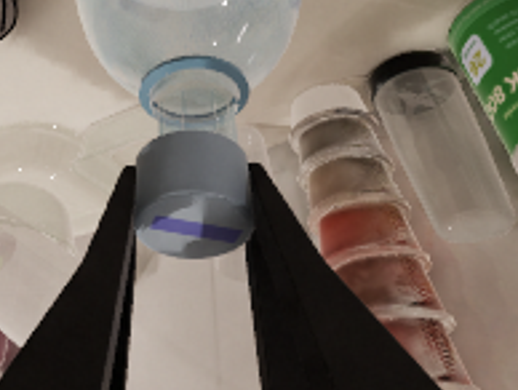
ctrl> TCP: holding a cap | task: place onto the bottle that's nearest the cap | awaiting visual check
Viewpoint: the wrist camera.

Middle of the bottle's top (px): [197, 151]
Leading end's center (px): [191, 168]
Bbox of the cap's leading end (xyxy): [134, 129, 248, 200]
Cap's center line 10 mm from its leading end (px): [192, 202]
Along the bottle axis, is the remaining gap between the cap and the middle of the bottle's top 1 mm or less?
No
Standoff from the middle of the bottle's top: 8.4 mm
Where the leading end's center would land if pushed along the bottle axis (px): [189, 139]
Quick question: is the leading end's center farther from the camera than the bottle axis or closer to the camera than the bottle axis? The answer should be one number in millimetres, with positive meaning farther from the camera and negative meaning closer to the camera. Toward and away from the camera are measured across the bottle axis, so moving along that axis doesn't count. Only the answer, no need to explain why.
-5.6
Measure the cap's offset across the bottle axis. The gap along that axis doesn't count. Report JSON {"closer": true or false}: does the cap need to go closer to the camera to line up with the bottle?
{"closer": false}
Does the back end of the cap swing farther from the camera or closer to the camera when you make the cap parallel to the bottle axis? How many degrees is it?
8° farther
